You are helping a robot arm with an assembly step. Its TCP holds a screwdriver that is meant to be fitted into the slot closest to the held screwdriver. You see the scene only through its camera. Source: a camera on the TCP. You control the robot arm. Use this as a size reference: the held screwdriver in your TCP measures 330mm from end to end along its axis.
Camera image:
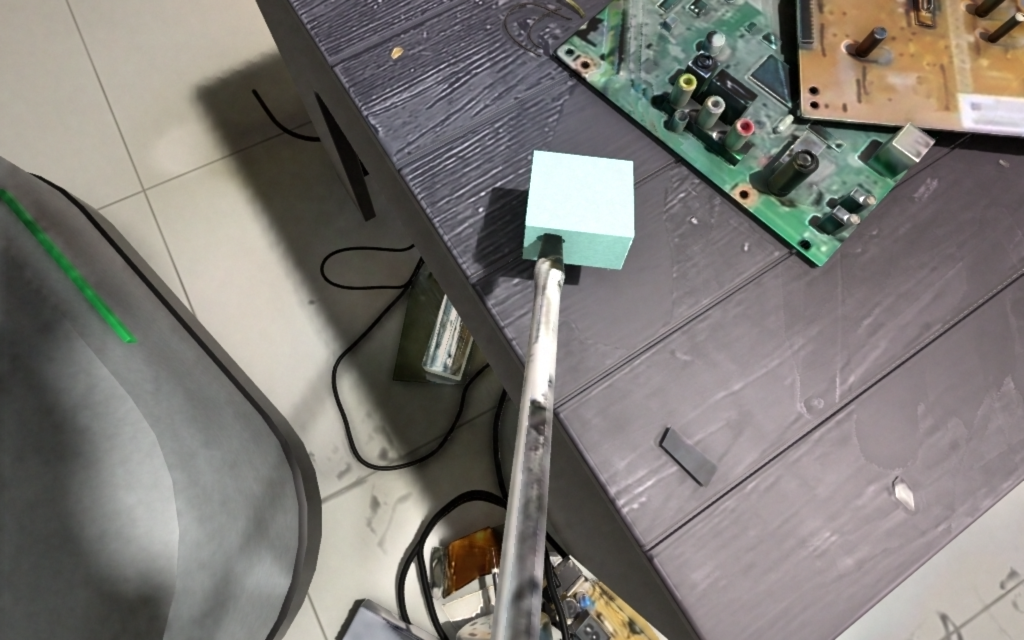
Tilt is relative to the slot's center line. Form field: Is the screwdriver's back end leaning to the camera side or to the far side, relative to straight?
The back end leans 22° to the camera side.
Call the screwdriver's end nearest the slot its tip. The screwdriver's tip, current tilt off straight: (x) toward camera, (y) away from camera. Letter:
y
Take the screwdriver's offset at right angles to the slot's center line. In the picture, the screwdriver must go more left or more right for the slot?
More left
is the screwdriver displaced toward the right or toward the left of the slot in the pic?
toward the right
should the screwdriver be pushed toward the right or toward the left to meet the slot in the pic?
toward the left
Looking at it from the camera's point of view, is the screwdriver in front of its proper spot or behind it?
front
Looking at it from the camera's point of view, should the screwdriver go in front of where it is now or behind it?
behind
